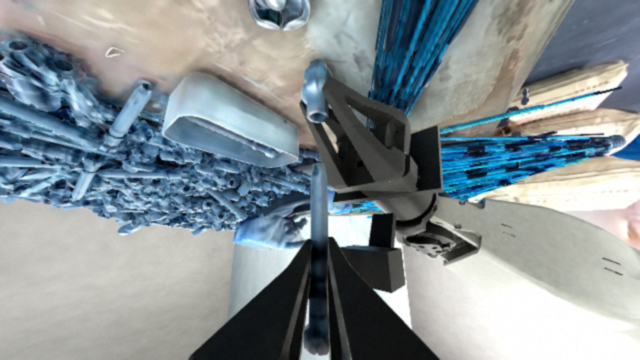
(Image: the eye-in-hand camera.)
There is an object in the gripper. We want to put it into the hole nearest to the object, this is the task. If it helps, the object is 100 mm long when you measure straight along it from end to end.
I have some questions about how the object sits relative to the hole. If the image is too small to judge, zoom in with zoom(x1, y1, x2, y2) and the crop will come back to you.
zoom(260, 70, 410, 220)
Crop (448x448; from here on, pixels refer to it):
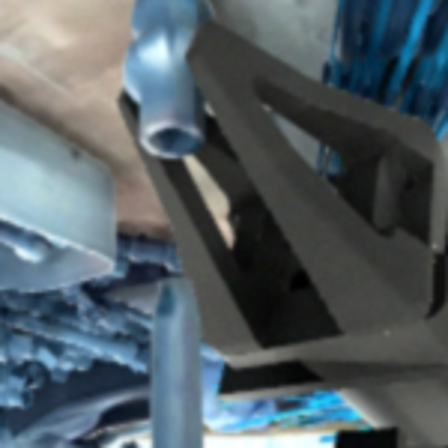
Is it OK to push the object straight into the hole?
Yes. It's lined up and straight, so guide it straight in.
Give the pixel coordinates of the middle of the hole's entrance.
(172, 141)
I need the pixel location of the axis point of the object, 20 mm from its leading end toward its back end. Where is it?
(176, 374)
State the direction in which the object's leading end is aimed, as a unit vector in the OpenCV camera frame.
[-0.01, -0.98, 0.22]
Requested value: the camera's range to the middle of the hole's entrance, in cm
13.7 cm
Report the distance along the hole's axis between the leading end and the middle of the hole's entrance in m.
0.034 m
